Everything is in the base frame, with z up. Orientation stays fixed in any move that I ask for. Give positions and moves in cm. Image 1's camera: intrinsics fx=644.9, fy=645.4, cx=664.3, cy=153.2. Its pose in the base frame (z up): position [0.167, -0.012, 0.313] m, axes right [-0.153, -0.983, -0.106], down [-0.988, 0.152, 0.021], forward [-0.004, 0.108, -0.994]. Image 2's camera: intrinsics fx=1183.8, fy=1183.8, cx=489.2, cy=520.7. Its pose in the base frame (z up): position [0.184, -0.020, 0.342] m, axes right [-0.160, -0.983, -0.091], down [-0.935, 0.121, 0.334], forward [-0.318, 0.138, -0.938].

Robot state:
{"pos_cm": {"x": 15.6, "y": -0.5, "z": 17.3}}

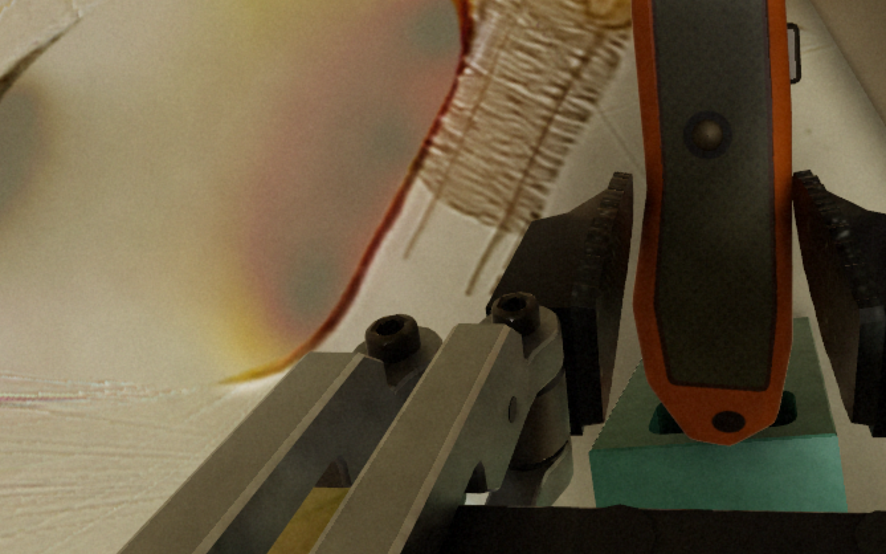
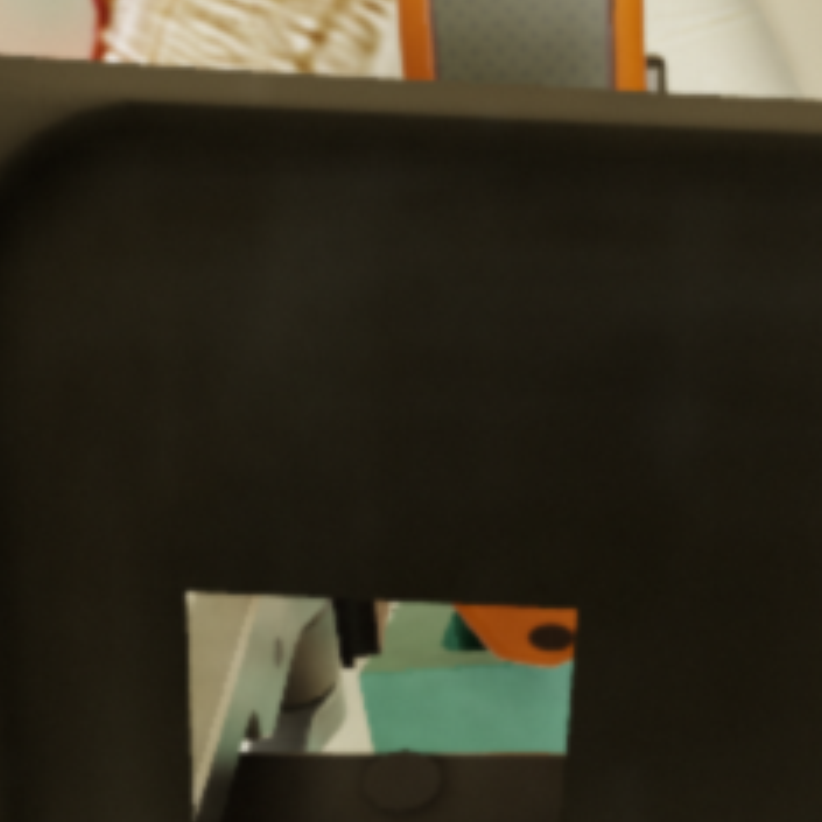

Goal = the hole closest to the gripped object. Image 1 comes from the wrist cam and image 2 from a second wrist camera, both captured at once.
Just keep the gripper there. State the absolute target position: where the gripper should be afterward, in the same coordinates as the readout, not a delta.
{"x": 15.6, "y": -0.5, "z": 17.3}
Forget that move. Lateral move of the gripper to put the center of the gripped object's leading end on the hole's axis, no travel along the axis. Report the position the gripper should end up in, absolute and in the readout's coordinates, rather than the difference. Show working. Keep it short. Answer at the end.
Now at {"x": 15.6, "y": -0.5, "z": 17.3}
Move by {"x": 0.0, "y": 0.0, "z": -2.0}
x: 15.6 + 0.0 = 15.6
y: -0.5 + 0.0 = -0.5
z: 17.3 - 2.0 = 15.3
Answer: {"x": 15.6, "y": -0.5, "z": 15.3}
